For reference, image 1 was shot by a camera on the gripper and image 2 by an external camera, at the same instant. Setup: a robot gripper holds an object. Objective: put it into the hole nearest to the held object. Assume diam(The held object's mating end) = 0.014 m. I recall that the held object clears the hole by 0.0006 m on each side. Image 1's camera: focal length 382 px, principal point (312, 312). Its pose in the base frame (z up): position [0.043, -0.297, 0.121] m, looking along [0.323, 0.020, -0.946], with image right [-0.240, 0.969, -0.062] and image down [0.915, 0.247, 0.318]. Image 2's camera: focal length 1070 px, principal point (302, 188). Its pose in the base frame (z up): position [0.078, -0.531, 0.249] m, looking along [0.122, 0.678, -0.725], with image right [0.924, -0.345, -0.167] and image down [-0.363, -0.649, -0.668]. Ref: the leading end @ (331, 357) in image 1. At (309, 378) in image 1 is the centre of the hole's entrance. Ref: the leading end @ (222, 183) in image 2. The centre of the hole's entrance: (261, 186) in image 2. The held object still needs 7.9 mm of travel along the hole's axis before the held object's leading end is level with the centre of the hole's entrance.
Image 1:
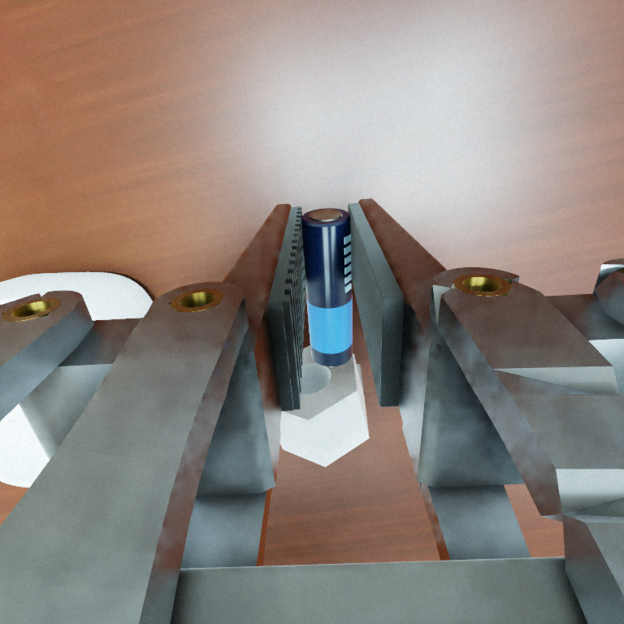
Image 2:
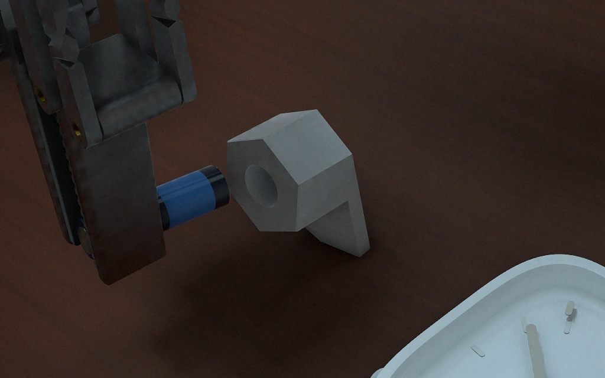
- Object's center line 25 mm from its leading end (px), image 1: (329, 294)
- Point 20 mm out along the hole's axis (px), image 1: (295, 335)
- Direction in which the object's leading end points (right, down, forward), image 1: [0.06, 0.84, 0.54]
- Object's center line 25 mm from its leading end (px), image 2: (156, 210)
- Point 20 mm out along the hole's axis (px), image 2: (216, 211)
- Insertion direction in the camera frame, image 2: [0.69, -0.40, 0.60]
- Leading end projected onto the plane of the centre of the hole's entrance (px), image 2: (240, 173)
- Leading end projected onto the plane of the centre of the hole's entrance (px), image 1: (336, 374)
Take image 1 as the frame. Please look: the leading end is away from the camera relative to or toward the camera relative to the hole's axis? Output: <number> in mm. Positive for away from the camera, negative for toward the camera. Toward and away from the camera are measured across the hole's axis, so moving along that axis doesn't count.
-2.1
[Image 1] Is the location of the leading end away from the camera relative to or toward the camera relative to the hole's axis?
Toward
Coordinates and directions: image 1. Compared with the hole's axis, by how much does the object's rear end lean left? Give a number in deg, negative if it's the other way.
-10
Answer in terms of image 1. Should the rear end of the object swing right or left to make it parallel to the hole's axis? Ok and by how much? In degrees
Left, 10°
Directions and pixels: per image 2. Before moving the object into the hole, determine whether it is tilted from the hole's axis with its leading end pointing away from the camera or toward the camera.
Toward
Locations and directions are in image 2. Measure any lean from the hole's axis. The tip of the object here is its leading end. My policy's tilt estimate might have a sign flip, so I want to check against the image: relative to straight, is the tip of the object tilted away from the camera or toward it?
The tip is tilted toward the camera.
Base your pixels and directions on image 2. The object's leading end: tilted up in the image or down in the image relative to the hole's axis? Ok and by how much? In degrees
Down, 6°
